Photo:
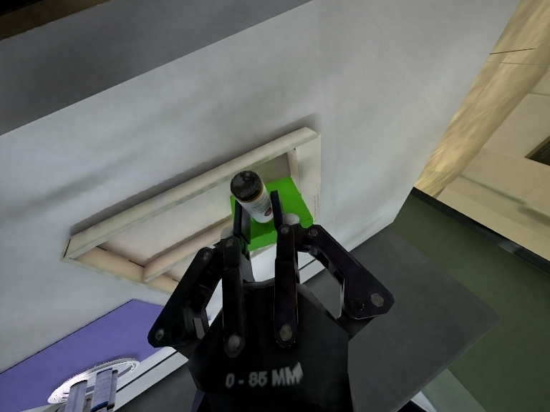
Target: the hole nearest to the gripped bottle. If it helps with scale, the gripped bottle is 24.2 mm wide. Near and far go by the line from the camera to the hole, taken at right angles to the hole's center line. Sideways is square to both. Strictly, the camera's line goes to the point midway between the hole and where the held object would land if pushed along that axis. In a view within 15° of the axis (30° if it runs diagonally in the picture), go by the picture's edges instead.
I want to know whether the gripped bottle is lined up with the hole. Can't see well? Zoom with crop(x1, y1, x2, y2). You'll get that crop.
crop(190, 110, 350, 270)
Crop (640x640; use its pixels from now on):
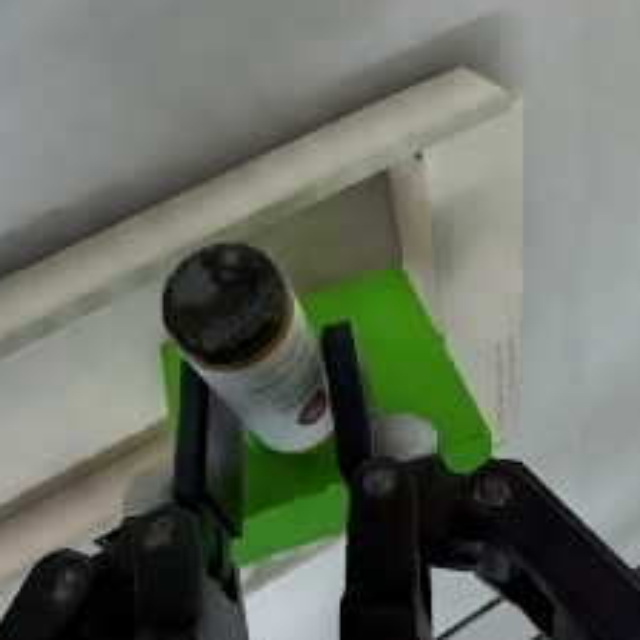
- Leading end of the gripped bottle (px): (305, 422)
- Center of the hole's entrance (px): (289, 414)
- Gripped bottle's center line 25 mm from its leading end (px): (282, 388)
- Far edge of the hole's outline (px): (275, 380)
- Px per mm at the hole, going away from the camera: 2.6
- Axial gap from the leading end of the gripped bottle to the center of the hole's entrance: 7.4 mm
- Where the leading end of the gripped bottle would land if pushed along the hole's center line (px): (311, 437)
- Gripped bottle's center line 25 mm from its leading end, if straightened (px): (281, 363)
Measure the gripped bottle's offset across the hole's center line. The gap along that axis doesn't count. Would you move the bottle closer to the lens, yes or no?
No
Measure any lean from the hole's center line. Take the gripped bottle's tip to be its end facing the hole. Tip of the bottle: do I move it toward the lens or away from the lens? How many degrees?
Toward the lens, 16°
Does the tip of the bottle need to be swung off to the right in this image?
No.
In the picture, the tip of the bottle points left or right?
right
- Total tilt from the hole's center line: 16°
